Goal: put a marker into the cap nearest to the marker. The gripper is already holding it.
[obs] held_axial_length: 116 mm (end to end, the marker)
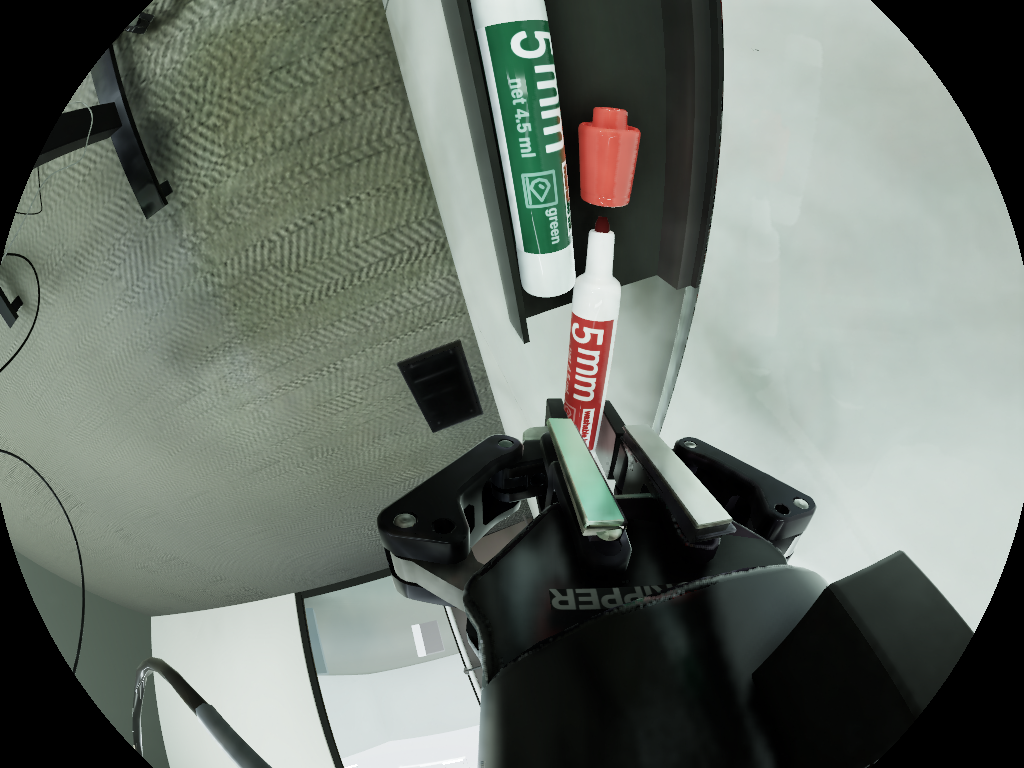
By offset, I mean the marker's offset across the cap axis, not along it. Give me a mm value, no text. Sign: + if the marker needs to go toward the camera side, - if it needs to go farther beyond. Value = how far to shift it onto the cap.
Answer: 2.9
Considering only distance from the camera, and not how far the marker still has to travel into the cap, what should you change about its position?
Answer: Move it closer to the camera
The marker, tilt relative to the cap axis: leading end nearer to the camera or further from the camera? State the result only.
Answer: Further
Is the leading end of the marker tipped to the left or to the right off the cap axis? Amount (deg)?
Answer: Left, 1°
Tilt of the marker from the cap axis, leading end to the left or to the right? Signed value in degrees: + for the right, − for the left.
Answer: -1
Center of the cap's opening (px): (604, 199)
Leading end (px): (602, 216)
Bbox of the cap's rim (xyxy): [583, 192, 626, 206]
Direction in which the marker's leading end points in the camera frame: [-0.02, -0.81, -0.58]
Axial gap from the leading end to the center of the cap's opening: 7.4 mm
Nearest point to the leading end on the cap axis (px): (603, 220)
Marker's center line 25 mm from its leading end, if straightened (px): (596, 279)
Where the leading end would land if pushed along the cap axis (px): (604, 196)
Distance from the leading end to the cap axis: 2.9 mm
